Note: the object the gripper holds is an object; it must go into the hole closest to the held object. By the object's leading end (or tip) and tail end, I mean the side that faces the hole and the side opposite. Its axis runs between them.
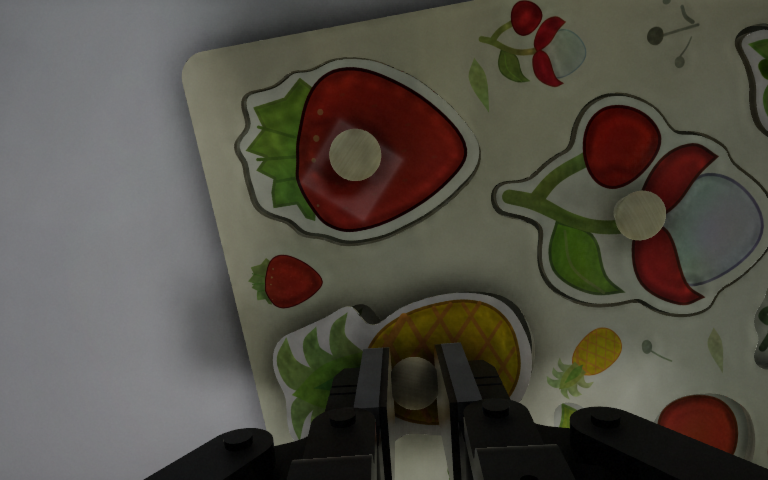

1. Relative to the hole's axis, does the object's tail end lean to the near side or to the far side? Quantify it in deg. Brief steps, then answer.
If it were straight, the object would be seen about 23° from end-on
It's seen about 7° from end-on
Its tail end leans 23 - 7 = 16° to the near side, so its leading end points to the far side
=> near side, 16°
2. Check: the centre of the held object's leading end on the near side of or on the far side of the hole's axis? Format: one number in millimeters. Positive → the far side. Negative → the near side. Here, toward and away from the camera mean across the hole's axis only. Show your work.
Leading end at (403, 367), hole at (413, 366)
Gap along the axis ≈ 8.7 mm
Pushed straight in, it lands at (402, 355)
Its miss has a component of 12.4 px to the near side
Scale that way ≈ 3.32 px/mm
Offset = 12.4 / 3.32 = 3.7 mm
=> -3.7
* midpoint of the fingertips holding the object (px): (415, 393)
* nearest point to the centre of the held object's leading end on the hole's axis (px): (415, 378)
